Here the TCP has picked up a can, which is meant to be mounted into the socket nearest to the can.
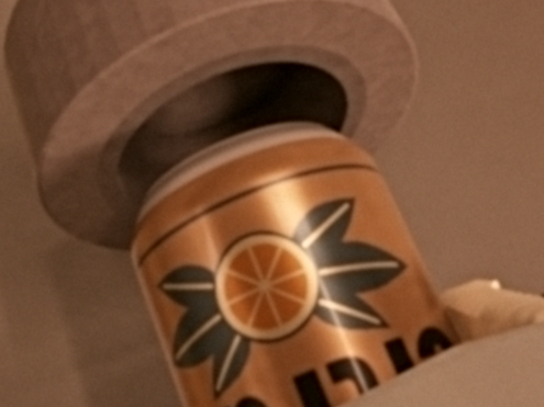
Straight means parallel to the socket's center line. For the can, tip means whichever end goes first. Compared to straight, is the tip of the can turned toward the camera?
Yes

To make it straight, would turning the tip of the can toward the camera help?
No

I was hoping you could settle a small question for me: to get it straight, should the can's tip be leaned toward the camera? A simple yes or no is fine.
No

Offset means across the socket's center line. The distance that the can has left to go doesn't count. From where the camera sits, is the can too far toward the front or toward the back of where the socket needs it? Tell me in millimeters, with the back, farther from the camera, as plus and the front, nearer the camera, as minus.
-6.8 mm

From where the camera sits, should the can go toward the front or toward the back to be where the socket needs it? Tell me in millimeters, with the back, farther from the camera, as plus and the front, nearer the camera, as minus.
+6.8 mm

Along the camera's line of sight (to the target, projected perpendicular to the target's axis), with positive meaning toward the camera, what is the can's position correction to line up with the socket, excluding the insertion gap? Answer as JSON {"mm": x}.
{"mm": -6.8}

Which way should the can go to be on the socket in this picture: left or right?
right

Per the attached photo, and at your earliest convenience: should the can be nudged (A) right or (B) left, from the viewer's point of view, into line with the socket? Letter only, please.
A

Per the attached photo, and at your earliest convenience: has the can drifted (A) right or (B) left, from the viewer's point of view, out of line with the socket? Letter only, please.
B
